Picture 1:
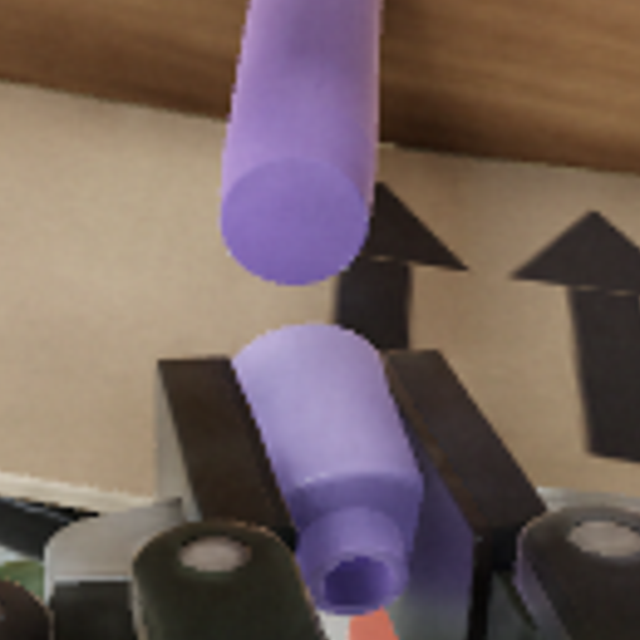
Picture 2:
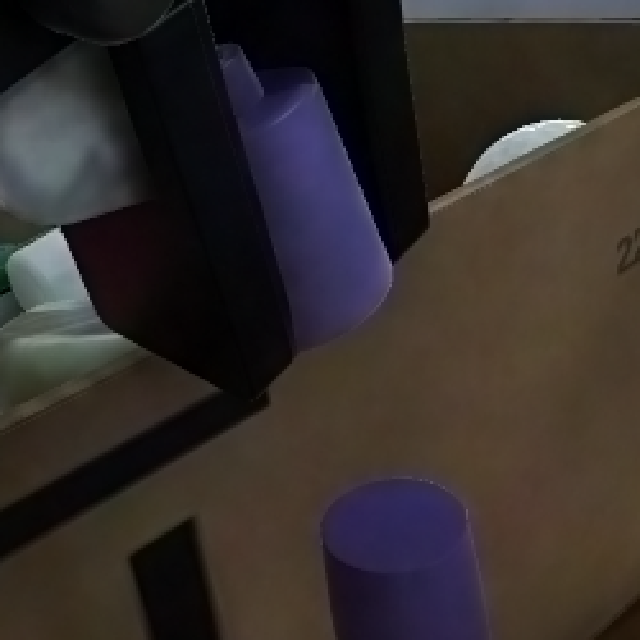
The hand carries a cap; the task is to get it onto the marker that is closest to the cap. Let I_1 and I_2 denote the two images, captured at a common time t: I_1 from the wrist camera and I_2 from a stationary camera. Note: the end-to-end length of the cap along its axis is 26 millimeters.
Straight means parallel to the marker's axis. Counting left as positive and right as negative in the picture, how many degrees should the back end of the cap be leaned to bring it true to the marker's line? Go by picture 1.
15°

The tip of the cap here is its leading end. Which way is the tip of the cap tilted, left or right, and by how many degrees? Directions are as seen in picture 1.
Left, 15 degrees

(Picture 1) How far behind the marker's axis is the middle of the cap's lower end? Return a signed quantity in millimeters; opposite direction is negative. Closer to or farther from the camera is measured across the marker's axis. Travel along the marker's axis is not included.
3

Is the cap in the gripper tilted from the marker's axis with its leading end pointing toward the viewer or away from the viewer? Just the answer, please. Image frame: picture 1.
Toward

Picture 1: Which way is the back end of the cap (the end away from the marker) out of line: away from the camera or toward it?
Away from the camera
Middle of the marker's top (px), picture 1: [292, 223]
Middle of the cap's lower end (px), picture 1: [300, 384]
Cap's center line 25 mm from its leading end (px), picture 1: [350, 578]
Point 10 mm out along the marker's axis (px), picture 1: [285, 271]
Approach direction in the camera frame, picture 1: [0.22, -0.60, 0.76]
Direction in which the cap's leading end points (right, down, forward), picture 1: [-0.03, -0.70, 0.71]
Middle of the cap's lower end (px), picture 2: [317, 304]
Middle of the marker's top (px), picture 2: [393, 521]
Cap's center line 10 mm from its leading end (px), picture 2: [273, 218]
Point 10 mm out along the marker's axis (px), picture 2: [380, 441]
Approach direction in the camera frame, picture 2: [0.18, 0.91, 0.38]
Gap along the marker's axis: 26 mm
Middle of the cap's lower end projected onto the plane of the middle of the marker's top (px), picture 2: [356, 526]
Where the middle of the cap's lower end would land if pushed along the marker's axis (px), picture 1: [317, 247]

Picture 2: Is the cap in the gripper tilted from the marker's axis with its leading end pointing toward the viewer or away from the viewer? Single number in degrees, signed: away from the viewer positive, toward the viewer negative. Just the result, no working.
5

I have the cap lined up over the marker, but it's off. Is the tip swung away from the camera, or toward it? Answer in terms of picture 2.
Away from the camera.
